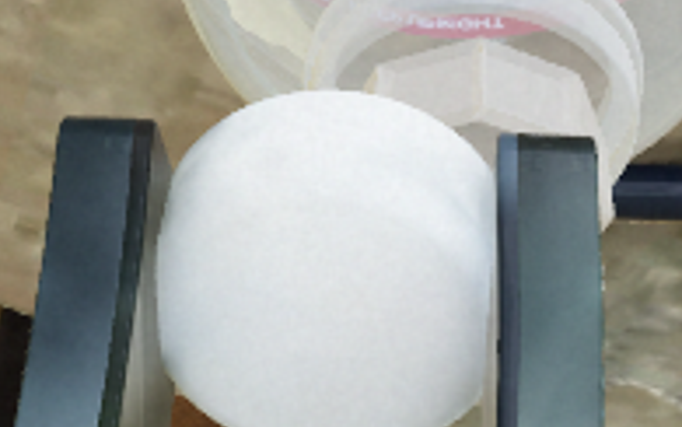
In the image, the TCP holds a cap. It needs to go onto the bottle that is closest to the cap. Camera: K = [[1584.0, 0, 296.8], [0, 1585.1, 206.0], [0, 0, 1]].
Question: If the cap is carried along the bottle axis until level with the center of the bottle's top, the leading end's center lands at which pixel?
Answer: [337, 212]
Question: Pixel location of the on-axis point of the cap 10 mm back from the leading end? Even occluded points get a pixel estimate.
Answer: [325, 323]
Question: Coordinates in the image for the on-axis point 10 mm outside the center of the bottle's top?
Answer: [470, 308]
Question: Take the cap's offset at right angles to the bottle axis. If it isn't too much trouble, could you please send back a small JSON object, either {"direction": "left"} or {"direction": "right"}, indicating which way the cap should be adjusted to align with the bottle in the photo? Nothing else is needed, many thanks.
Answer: {"direction": "right"}
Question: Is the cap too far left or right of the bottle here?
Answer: left
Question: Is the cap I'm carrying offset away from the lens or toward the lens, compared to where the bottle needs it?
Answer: It's offset away from the lens.
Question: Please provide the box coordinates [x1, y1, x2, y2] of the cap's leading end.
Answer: [162, 88, 513, 377]
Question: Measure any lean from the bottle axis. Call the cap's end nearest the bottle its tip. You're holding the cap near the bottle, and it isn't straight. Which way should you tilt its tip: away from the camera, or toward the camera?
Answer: toward
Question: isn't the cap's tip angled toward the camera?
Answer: no
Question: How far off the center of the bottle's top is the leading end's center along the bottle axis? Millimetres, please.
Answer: 3.1 mm
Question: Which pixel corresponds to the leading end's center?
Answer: [335, 241]
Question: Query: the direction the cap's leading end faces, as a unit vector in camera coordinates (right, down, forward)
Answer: [0.09, -0.56, 0.82]
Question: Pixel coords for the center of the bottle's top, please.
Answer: [470, 209]
